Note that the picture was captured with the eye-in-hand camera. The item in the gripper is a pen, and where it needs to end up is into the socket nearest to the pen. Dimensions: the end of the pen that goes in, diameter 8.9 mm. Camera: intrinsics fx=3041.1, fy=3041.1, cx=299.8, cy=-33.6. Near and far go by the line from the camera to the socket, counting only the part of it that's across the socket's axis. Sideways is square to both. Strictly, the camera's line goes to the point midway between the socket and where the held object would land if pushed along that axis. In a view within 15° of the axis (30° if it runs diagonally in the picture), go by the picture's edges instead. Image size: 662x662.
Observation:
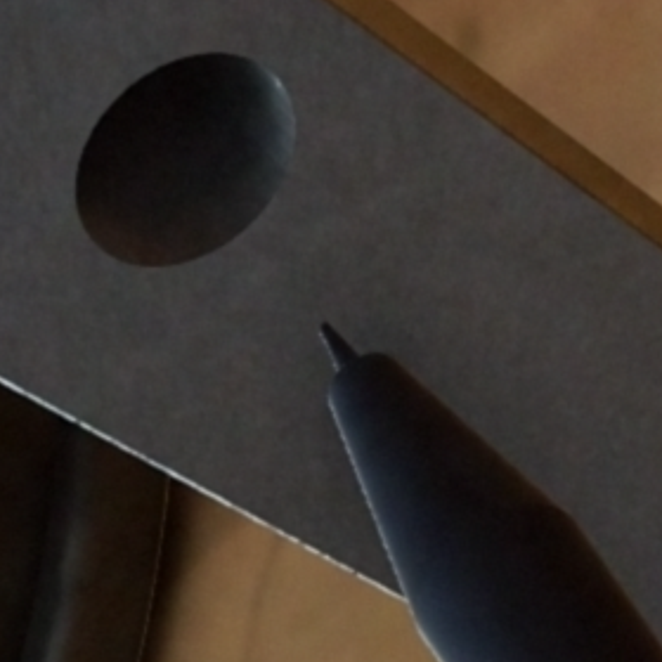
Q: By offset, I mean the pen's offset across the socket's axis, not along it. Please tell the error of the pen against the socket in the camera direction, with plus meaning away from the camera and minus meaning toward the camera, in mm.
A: +5.3 mm
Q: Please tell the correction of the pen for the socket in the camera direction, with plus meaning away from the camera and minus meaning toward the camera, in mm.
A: -5.3 mm
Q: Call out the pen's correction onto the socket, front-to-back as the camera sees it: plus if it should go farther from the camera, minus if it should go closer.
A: -5.3 mm
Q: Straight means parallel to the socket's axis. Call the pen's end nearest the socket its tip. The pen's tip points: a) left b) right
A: b
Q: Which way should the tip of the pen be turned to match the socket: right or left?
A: Left
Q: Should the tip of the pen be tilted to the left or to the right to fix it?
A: The tip should be tilted to the left.
